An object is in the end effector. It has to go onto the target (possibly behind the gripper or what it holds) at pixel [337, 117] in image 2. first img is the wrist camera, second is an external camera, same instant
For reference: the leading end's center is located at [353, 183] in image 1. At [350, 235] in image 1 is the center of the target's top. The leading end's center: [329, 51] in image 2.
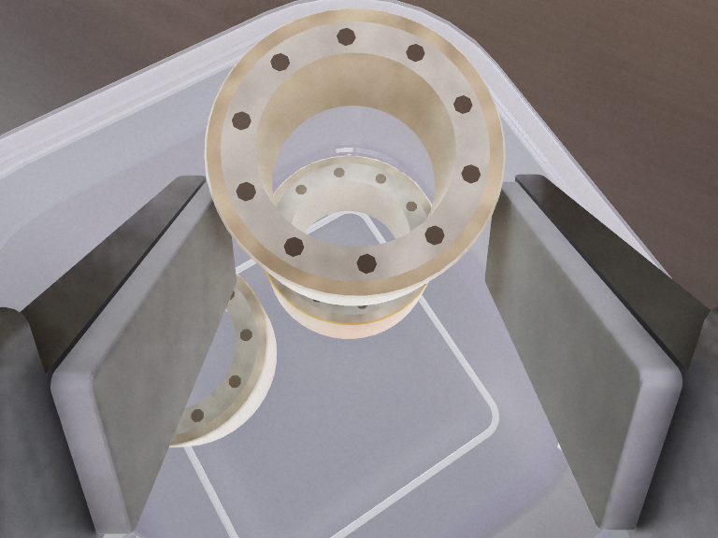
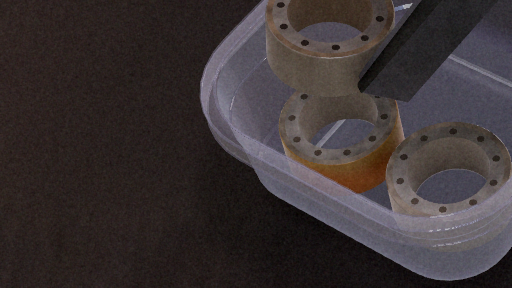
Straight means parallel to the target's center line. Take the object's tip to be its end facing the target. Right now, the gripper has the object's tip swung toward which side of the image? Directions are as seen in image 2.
Left
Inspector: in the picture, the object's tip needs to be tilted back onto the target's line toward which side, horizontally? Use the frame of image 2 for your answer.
Right
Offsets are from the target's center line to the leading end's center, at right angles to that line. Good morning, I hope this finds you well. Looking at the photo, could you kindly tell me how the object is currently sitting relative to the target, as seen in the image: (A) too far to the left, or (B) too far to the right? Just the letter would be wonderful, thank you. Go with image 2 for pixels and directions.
B
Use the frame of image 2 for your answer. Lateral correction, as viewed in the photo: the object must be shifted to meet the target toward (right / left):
Left
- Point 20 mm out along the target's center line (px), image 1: [352, 198]
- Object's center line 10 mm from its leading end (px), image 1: [355, 165]
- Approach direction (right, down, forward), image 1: [-0.04, 0.30, 0.95]
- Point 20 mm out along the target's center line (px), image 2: [327, 79]
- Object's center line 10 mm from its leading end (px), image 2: [329, 29]
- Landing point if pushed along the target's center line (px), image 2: [346, 114]
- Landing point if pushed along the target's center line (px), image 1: [349, 247]
